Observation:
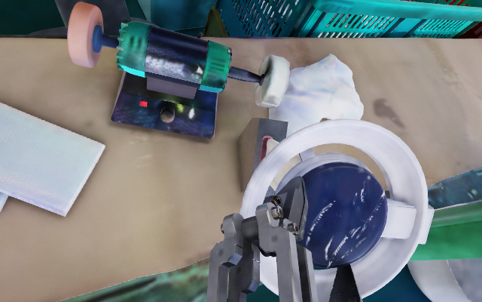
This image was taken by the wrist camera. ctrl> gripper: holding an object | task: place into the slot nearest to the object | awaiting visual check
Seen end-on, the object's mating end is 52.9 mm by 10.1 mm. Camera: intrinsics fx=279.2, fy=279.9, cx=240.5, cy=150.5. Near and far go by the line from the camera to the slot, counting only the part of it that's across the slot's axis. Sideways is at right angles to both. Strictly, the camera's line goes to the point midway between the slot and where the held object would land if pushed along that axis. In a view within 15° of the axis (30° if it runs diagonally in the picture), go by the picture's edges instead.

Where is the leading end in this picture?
(268, 157)
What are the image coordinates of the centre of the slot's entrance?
(265, 158)
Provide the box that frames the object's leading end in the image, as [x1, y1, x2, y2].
[262, 138, 274, 176]
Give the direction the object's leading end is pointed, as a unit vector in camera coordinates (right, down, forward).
[-0.14, -0.18, 0.97]
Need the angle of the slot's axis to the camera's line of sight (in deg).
21.2
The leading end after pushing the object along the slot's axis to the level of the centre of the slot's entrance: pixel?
(267, 157)
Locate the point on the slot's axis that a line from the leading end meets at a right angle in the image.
(266, 158)
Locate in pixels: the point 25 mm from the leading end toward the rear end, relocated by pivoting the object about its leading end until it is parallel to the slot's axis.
(274, 160)
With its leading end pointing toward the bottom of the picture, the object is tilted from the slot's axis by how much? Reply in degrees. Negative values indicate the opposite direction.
-5.6
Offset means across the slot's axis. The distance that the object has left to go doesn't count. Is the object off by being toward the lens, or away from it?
Away from the lens, 2 mm.
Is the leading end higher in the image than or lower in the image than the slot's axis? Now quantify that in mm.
2 mm higher
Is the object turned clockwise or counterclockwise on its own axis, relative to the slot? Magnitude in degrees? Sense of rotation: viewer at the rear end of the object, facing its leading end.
0.4° clockwise
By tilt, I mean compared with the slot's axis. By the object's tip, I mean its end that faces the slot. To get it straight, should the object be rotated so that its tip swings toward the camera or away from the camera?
Toward the camera
